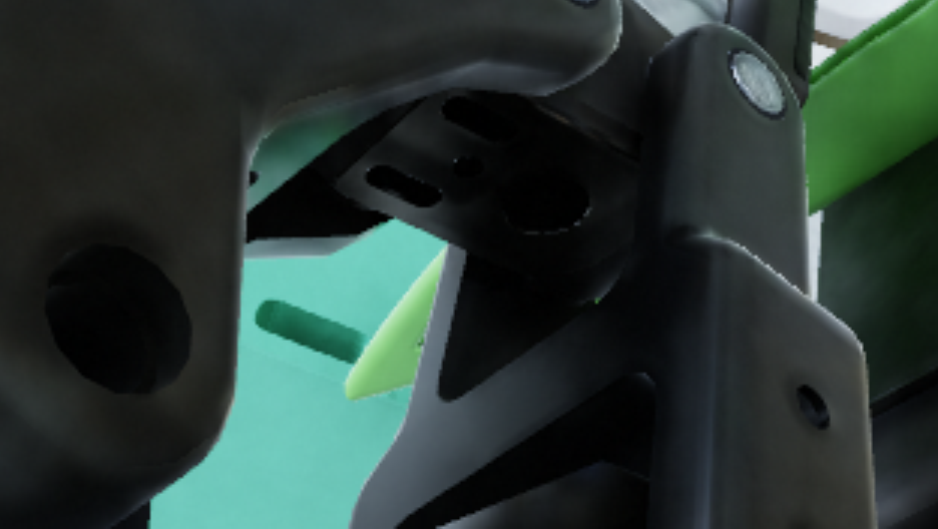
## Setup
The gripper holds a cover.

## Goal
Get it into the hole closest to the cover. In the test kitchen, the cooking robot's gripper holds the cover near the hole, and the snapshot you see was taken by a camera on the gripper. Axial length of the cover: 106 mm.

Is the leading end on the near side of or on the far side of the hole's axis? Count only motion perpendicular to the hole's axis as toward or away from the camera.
near side
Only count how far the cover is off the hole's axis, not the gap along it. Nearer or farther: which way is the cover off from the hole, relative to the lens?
Nearer
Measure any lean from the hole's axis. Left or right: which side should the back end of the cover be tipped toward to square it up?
Left
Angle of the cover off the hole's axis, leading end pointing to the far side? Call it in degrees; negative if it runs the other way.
3
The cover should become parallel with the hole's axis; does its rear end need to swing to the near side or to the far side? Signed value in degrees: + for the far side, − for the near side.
3
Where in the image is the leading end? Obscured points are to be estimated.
(353, 386)
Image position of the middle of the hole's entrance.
(313, 331)
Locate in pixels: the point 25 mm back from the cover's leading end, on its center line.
(506, 288)
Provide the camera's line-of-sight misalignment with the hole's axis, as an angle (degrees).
48 degrees
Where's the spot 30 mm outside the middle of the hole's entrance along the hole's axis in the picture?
(381, 154)
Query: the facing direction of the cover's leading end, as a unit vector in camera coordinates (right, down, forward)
[-0.74, 0.53, 0.40]
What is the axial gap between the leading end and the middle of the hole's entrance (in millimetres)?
11 mm
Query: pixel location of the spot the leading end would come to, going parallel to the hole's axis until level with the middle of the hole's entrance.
(327, 448)
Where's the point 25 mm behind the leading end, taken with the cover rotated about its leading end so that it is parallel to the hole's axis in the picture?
(418, 226)
